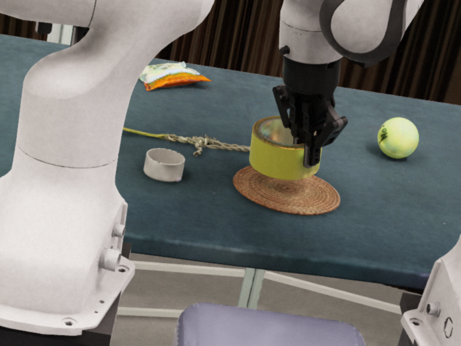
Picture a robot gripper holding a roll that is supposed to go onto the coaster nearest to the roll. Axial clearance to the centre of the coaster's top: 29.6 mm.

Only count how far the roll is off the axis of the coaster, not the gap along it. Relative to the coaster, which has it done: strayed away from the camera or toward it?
away
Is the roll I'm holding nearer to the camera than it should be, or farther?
It's farther than it should be.
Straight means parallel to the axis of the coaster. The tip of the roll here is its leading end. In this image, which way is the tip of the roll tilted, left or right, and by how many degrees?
Right, 5 degrees
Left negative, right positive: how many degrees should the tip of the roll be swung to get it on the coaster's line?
-5°
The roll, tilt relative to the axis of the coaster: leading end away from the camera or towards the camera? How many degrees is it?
away, 7°
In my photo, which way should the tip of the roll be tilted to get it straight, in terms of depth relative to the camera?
Toward the camera
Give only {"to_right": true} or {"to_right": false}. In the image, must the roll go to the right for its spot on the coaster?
{"to_right": true}
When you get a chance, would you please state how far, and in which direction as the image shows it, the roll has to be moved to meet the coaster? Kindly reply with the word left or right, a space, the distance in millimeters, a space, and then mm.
right 11.4 mm
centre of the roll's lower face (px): [284, 162]
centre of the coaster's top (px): [286, 187]
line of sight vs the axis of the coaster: 67°
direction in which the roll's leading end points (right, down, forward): [-0.09, 0.87, 0.49]
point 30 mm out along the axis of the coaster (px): [291, 168]
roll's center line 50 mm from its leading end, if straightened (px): [291, 130]
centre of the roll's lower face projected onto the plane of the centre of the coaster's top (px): [279, 181]
